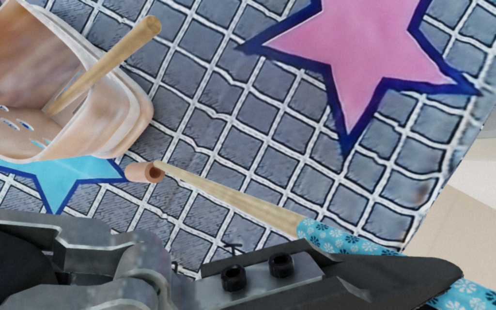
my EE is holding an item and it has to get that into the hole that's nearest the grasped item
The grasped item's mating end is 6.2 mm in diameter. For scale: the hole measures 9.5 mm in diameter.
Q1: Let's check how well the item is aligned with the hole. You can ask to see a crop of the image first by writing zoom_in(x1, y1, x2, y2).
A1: zoom_in(120, 130, 220, 230)
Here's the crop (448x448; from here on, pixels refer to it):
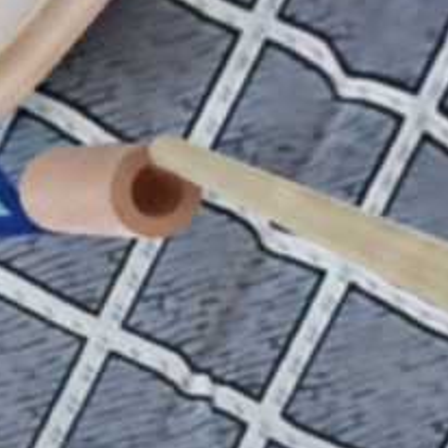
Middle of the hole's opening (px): x=157, y=190
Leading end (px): x=163, y=149
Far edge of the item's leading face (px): x=179, y=149
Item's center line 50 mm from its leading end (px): x=279, y=200
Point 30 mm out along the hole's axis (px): x=234, y=191
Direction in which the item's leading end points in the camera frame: [-0.58, -0.13, 0.80]
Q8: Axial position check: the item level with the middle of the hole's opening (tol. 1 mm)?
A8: Yes
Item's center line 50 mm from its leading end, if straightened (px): x=303, y=143
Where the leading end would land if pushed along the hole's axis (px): x=161, y=149
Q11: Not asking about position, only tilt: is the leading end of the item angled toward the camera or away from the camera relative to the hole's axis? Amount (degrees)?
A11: Away, 4 degrees
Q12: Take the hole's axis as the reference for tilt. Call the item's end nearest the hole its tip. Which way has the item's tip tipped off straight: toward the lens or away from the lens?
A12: Away from the lens, by 4°.
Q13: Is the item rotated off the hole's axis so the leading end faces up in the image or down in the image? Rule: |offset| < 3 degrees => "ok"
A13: Up
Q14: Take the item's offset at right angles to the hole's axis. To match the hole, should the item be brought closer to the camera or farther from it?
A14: Closer
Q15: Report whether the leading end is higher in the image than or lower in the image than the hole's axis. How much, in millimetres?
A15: Higher, 7 mm
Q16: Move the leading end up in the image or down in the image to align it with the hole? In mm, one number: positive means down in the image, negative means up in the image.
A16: +7
